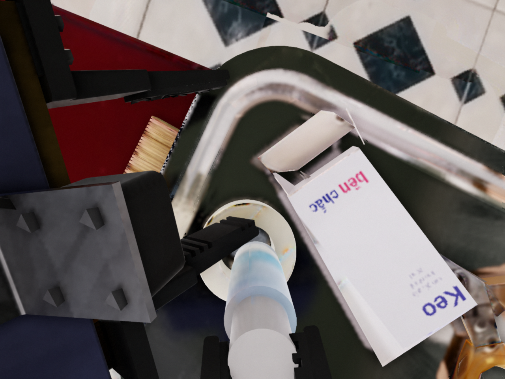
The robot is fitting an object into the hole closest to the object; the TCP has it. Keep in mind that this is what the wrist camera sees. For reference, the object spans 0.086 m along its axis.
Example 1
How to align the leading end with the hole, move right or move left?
left
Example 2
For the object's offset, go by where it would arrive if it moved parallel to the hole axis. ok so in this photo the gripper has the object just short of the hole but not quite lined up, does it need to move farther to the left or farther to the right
farther to the left
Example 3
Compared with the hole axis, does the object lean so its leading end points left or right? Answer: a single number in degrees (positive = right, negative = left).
4
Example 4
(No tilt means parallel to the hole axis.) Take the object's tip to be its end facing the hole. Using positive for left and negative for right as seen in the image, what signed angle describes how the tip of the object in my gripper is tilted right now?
-4°
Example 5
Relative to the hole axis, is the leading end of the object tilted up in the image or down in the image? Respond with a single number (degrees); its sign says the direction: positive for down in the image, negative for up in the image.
-1
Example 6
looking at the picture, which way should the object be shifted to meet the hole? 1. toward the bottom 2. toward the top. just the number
2
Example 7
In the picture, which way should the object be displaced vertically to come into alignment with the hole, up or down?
Up
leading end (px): (256, 263)
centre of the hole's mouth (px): (246, 254)
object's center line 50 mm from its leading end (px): (259, 304)
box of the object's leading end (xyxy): [233, 241, 279, 285]
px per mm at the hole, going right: 2.1
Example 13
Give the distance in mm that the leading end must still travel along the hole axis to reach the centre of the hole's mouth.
Hard to tell when looking along the axis: roughly 0 to 10 mm. A side view would help.
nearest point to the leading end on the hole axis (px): (247, 255)
